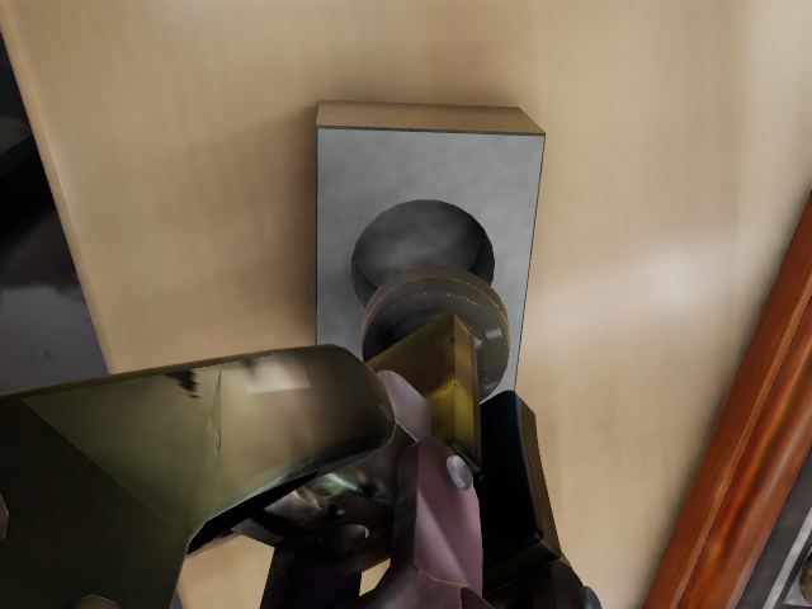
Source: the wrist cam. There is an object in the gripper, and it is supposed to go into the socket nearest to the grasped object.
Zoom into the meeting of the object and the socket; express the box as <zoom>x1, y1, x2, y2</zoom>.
<zoom>250, 140, 590, 480</zoom>
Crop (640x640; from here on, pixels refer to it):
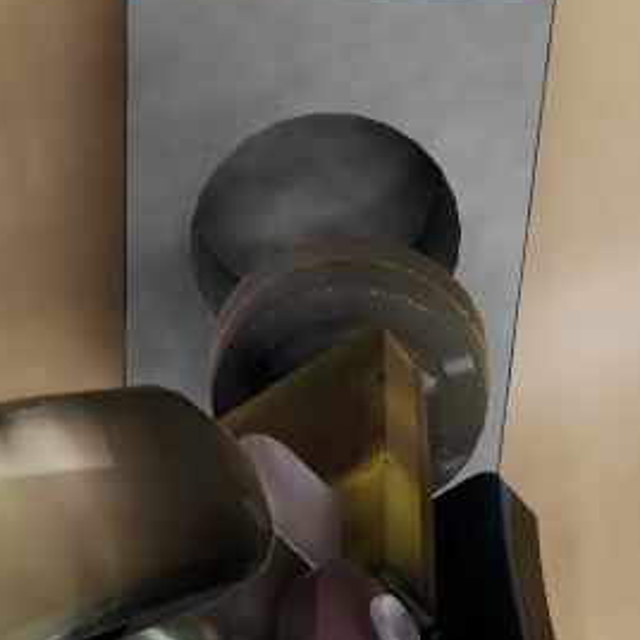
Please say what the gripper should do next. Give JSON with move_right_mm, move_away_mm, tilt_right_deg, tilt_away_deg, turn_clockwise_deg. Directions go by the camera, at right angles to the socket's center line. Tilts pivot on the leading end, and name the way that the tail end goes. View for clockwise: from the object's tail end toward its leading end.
{"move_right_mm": 0.4, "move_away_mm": -7.6, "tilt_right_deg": 6, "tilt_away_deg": -2, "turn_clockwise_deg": 0}
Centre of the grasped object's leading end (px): (348, 361)
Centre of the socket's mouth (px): (326, 243)
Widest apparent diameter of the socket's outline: 273 px
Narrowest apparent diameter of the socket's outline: 251 px
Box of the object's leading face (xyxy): [210, 235, 488, 476]
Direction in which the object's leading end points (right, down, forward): [0.03, -0.47, 0.88]
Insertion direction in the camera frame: [-0.06, -0.41, 0.91]
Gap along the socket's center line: 0.0166 m
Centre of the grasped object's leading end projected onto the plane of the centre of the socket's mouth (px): (335, 301)
